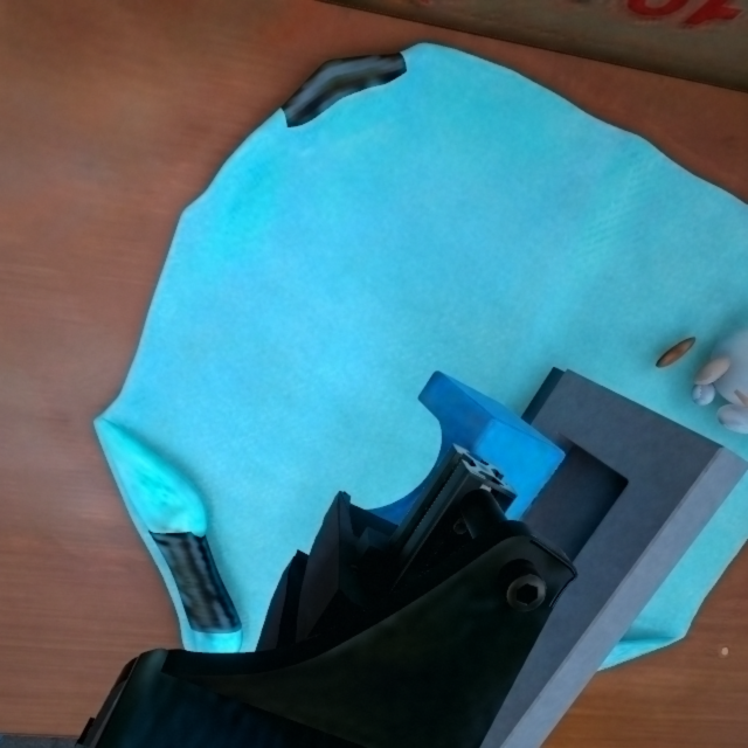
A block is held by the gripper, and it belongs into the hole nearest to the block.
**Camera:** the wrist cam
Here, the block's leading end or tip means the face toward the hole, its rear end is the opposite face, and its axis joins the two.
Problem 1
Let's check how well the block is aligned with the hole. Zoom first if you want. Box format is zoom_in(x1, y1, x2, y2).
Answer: zoom_in(290, 360, 650, 720)
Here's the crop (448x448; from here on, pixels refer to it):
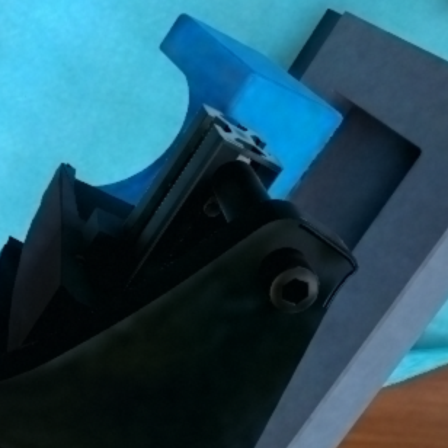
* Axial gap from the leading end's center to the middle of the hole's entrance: 28.5 mm
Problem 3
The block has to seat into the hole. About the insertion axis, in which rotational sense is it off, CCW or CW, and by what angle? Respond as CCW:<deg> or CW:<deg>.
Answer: CW:2
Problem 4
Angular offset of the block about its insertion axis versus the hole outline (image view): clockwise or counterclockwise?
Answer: clockwise
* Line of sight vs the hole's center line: 39°
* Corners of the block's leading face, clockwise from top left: (264, 54), (347, 118), (189, 329), (136, 236)
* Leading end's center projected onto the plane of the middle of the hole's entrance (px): (306, 211)
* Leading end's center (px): (229, 184)
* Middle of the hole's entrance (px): (306, 214)
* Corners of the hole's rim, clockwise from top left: (331, 87), (423, 150), (277, 356), (213, 264)
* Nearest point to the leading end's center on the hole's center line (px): (228, 187)
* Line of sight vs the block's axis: 42°
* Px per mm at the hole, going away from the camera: 3.3
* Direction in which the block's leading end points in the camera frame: [0.77, 0.38, 0.52]
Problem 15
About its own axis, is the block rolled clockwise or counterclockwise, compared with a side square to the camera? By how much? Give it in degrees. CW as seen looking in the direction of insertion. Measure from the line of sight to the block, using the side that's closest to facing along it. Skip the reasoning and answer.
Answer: 24° clockwise
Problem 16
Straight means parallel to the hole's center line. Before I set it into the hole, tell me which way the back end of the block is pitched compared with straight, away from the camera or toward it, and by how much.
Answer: Toward the camera by 3°
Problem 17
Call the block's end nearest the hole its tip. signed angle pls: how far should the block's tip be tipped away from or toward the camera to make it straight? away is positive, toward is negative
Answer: -3°
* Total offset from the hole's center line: 0.7 mm
